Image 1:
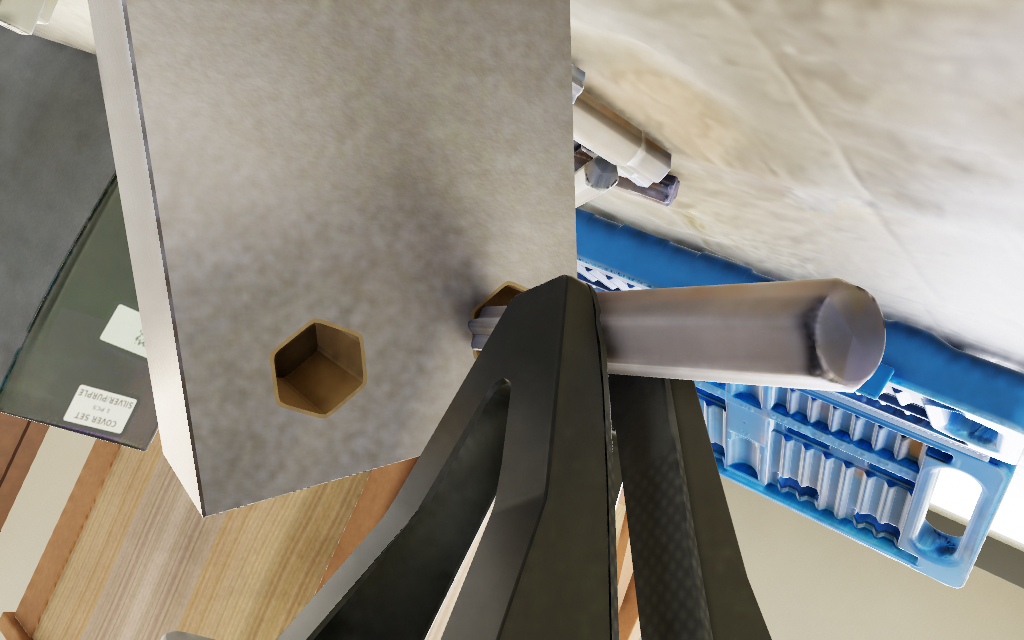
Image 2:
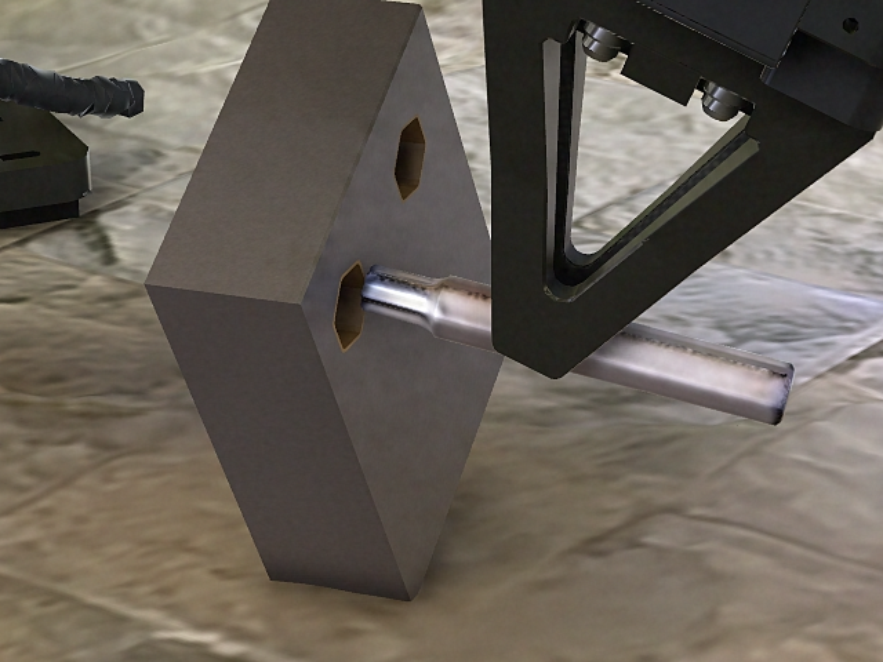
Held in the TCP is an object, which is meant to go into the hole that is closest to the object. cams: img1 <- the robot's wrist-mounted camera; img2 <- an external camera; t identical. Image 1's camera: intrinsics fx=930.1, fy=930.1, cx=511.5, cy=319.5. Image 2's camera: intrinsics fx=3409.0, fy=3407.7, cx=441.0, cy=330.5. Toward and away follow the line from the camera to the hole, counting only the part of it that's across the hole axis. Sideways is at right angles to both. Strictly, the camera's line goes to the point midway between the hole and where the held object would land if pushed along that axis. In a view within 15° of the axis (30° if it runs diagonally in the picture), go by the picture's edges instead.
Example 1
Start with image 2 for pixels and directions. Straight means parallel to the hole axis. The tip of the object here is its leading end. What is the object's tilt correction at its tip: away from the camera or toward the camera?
The tip needs 12° away from the camera.
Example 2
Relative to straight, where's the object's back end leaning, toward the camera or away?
It's leaning away from the camera.
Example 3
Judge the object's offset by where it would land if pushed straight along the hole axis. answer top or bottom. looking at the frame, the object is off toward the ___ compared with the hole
top
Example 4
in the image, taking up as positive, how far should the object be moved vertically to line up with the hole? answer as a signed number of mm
-4 mm
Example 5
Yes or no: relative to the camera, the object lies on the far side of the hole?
Yes
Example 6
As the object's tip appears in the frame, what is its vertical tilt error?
Tip tilted up
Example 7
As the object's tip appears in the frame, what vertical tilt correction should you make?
Tip tilted down
